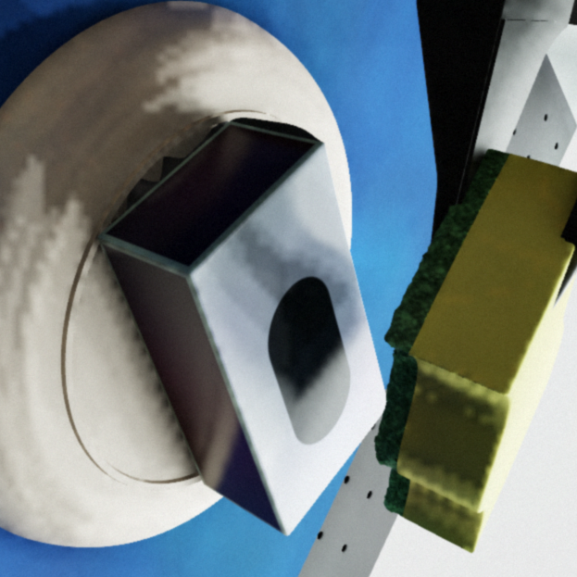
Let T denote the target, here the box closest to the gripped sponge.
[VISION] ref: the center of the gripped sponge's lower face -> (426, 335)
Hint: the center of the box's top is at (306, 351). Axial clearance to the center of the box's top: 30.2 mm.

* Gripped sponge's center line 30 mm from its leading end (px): (533, 379)
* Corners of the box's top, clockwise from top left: (189, 274), (328, 140), (391, 406), (287, 539)
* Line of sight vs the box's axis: 58.8 deg
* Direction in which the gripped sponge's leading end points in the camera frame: [-0.80, -0.30, 0.51]
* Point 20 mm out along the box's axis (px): (362, 375)
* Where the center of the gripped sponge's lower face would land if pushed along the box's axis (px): (338, 302)
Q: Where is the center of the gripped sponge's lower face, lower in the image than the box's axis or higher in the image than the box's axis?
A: Higher
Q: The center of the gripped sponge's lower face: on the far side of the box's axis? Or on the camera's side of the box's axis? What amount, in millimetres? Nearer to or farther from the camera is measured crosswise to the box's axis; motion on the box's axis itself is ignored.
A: Far side, 7.4 mm
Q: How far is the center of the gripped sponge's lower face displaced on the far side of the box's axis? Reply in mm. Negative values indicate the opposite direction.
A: 7.4
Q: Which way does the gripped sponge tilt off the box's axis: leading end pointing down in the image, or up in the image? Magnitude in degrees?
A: Up, 1.2 deg
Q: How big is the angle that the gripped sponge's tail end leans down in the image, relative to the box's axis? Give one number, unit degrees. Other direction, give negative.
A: 1.2
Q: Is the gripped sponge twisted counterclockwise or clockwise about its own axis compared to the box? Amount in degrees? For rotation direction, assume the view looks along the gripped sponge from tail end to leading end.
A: Counterclockwise, 7.3 deg
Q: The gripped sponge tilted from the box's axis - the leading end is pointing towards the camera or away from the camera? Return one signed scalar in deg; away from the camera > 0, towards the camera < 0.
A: -15.2
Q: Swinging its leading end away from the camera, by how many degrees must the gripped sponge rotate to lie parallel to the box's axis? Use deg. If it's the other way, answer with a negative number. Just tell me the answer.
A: 15.2
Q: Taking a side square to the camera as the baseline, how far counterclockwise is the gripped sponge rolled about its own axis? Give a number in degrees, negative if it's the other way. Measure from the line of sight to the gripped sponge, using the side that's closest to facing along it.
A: -29.5
